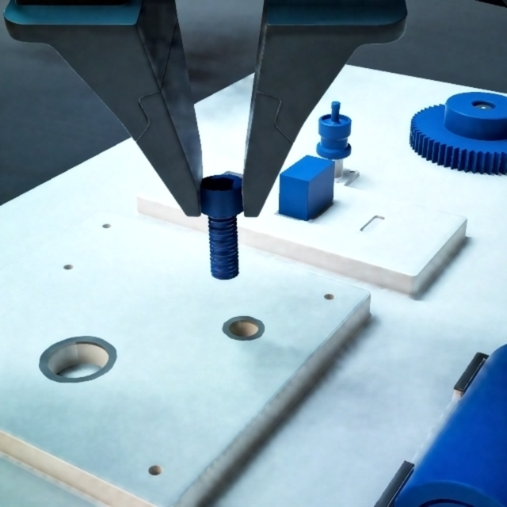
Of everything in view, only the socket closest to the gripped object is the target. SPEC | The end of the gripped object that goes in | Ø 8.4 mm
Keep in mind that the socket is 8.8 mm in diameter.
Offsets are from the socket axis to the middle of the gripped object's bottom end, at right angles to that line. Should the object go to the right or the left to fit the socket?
It should go to the right.
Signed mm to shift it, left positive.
-5 mm
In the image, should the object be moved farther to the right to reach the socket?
Yes
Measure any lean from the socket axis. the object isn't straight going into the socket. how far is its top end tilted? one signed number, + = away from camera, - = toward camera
+5°
